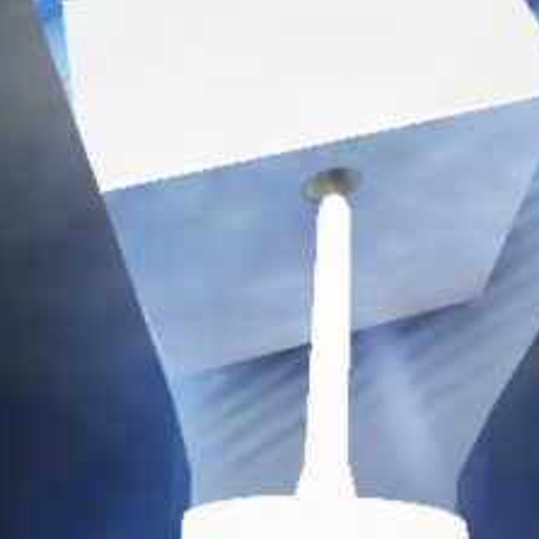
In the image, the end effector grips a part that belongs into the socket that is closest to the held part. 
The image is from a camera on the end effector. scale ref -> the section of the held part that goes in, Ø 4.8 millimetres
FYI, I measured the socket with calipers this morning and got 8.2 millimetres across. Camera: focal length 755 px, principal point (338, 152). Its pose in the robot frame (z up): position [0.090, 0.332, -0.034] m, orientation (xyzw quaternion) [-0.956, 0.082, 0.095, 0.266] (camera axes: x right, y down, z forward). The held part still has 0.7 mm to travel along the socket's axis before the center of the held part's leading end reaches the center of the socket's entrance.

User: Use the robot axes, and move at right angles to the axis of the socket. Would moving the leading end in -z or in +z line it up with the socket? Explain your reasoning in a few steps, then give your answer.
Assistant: Move right ≈ 0.4 mm, along [0.98, 0.18, -0.08]
Move away from the camera ≈ -3.5 mm, along [-0.08, -0.01, -1.00]
z: 0.4 × -0.08 + -3.5 × -1.0 = 3.5 mm
Answer: +z
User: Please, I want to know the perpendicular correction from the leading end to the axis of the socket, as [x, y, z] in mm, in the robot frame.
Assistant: [0.7, 0.1, 3.5]
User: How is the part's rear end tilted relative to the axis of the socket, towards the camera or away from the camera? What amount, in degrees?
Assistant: towards, 4°
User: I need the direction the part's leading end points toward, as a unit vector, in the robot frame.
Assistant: [0.11, 0.99, -0.10]
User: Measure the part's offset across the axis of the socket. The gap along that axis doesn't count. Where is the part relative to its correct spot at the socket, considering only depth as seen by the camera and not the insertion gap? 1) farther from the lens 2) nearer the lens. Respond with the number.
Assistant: 1
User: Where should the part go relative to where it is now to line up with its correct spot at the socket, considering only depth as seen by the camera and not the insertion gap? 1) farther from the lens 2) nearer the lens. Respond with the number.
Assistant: 2
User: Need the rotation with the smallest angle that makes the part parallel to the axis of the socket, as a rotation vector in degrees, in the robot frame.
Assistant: [6, 1, 17]
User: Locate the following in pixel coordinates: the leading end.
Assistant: (334, 200)
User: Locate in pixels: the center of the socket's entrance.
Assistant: (332, 184)
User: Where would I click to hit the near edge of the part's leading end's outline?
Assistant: (332, 193)
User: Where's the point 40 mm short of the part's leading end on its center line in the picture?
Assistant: (326, 480)
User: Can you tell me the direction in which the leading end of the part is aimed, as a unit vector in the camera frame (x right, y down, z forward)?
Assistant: [0.02, -0.81, 0.58]
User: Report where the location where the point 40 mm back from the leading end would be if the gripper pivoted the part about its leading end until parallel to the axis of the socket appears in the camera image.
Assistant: (423, 469)
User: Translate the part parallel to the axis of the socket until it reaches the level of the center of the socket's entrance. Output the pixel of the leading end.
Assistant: (333, 196)
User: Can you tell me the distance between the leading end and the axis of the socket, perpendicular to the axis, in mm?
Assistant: 3.6 mm
